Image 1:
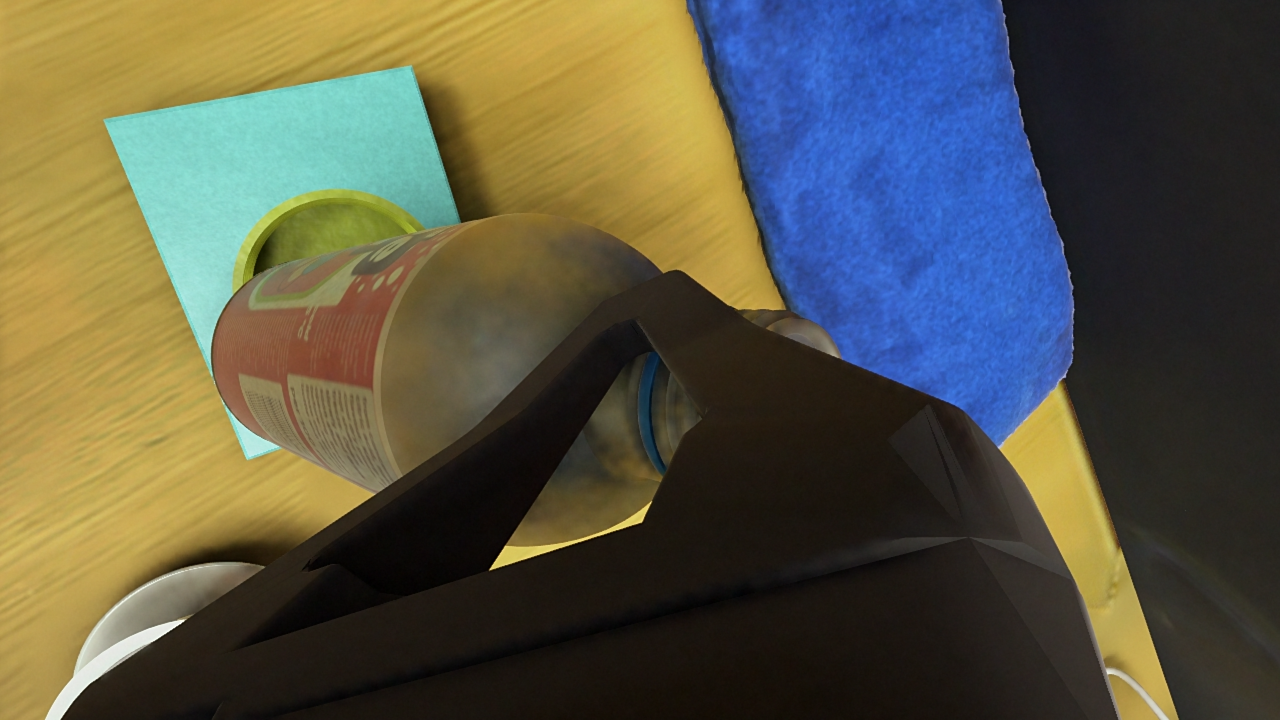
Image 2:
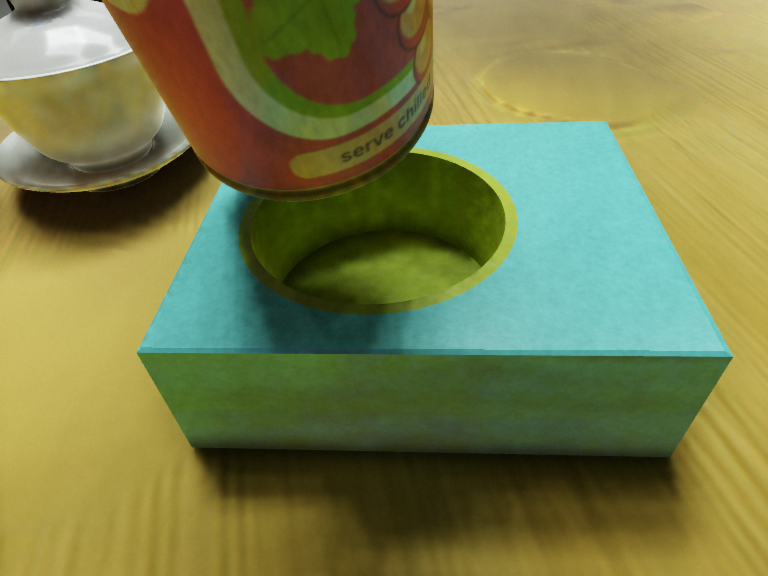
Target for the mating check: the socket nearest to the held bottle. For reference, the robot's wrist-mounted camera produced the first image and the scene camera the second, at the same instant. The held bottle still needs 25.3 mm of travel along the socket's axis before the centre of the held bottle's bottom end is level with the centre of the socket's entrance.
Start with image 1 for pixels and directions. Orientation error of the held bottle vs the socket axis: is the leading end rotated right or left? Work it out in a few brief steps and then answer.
Leading end at x=319, y=354
50 mm back along its center line: x=376, y=361
If it were straight, that would be at x=315, y=376
The difference has a component of 62.0 px right
At about 3.83 px/mm, that's 62.0 / 3.83 = 16.2 mm
Its tail end leans asin(16.2 / 50) = 19° that way, so its leading end points left
So: left
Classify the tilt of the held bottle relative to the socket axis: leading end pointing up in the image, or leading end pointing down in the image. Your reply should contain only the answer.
down
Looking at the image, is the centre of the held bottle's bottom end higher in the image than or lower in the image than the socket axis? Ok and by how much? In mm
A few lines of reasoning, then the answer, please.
Leading end at x=319, y=354, socket at x=347, y=291
Gap along the axis ≈ 25.3 mm
Pushed straight in, it lands at x=321, y=346
Its miss has a component of 54.5 px down in the image
Scale that way ≈ 2.66 px/mm
Offset = 54.5 / 2.66 = 20.5 mm
So: lower, 20.5 mm
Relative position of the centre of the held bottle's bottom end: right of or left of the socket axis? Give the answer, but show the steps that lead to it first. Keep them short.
Leading end at x=319, y=354, socket at x=347, y=291
Gap along the axis ≈ 25.3 mm
Pushed straight in, it lands at x=321, y=346
Its miss has a component of 29.5 px left
Scale that way ≈ 2.9 px/mm
Offset = 29.5 / 2.9 = 10.2 mm
So: left
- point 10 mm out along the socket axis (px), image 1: x=347, y=292
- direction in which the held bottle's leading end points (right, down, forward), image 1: [-0.67, -0.04, 0.74]
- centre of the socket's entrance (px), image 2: x=377, y=214
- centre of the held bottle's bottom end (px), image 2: x=310, y=103
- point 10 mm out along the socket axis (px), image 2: x=374, y=183
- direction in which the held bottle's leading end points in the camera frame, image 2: [0.10, 0.46, 0.88]
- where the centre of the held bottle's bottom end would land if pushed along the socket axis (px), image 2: x=323, y=185
